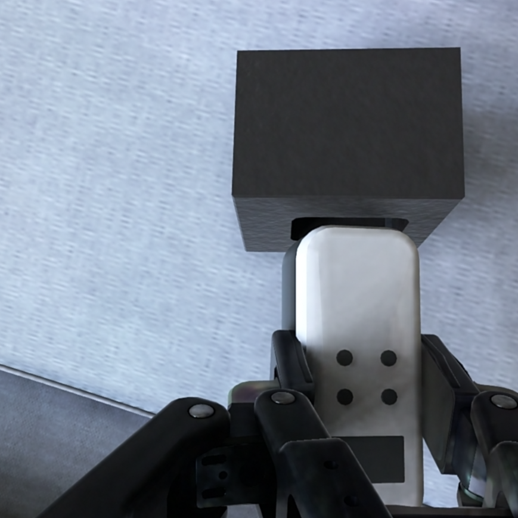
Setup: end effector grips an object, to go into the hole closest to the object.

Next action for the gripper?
Tilt the object's tail end 4.6 degrees closer to the camera, pivoting on its leading end. Turn it 13.2 degrees counterclockwise, as seen from its tail end. Move the object 16 mm farther from the camera. Then guide it straight in.
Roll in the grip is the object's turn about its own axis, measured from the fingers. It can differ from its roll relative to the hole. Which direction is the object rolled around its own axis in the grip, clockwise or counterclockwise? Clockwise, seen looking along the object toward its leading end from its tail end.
clockwise
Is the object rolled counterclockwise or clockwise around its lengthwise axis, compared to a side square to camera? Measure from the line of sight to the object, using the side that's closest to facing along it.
clockwise
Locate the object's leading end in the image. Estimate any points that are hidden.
[347, 233]
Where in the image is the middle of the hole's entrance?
[346, 230]
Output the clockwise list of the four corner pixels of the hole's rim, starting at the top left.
[291, 216], [412, 218], [394, 242], [290, 241]
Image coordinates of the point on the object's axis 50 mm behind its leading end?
[348, 408]
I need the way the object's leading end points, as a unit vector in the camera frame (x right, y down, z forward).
[0.01, -1.00, 0.09]
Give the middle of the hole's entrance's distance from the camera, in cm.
19.4 cm
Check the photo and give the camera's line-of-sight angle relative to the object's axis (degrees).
78.8 degrees
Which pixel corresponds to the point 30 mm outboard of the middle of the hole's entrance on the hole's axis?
[345, 324]
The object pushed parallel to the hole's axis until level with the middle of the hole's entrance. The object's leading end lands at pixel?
[347, 215]
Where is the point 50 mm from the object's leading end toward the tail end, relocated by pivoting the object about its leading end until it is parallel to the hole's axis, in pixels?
[346, 408]
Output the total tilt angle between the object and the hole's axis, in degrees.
4.6 degrees
